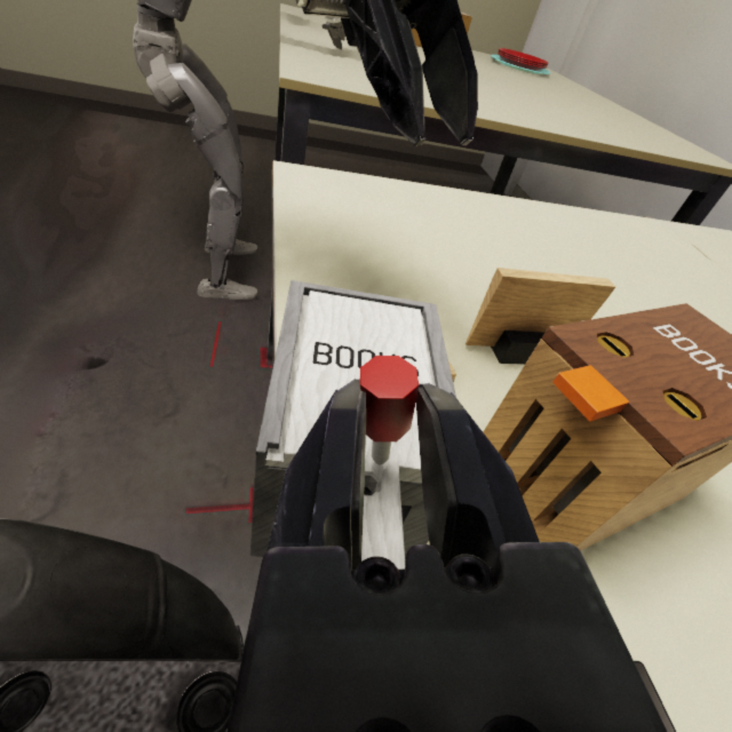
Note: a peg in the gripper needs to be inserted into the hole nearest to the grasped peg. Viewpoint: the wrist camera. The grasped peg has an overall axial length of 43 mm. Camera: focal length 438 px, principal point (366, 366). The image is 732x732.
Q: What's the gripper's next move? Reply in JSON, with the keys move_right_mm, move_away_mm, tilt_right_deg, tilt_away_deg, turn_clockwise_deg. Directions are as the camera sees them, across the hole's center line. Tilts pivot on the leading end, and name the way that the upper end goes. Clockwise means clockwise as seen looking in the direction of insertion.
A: {"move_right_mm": -1.1, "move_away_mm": -7.5, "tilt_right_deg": 8, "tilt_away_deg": 7, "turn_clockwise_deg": 0}
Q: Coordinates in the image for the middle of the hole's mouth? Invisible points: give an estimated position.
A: (367, 483)
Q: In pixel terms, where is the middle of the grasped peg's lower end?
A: (379, 461)
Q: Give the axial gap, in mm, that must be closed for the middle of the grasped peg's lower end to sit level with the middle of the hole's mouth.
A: 3.2 mm
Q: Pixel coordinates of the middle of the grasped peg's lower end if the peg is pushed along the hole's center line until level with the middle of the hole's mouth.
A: (377, 466)
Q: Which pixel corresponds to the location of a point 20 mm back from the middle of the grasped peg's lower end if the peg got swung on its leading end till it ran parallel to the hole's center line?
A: (394, 423)
